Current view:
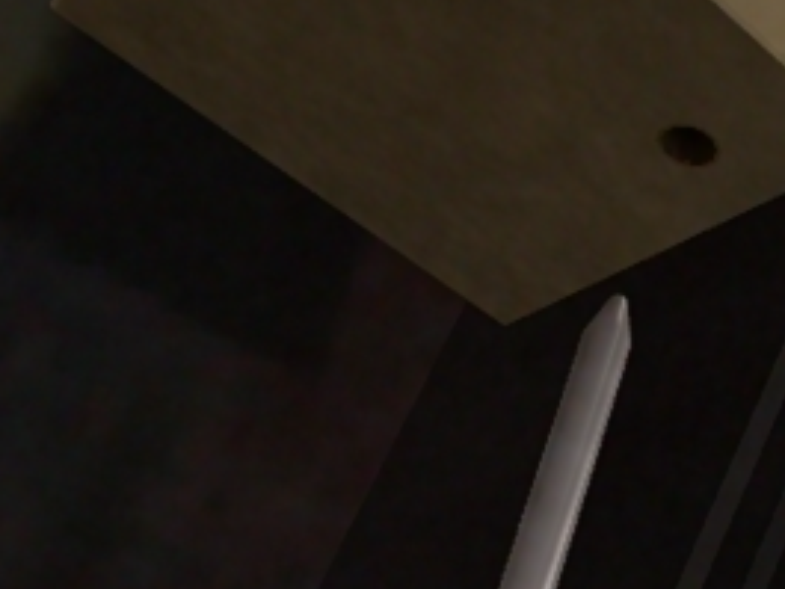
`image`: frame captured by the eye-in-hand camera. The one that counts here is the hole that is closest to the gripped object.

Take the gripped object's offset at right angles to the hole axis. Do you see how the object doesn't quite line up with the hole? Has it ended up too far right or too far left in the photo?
It's ended up too far left.
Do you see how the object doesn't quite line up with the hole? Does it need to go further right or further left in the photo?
It needs to go further right.
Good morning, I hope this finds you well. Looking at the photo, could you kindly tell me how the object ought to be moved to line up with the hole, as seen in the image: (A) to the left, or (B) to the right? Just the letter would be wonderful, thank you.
B
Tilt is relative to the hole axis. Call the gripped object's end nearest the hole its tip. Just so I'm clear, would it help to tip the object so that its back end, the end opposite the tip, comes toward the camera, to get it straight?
No
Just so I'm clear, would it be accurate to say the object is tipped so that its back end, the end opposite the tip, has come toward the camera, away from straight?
Yes
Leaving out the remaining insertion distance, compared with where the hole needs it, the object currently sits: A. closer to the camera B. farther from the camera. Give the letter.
A
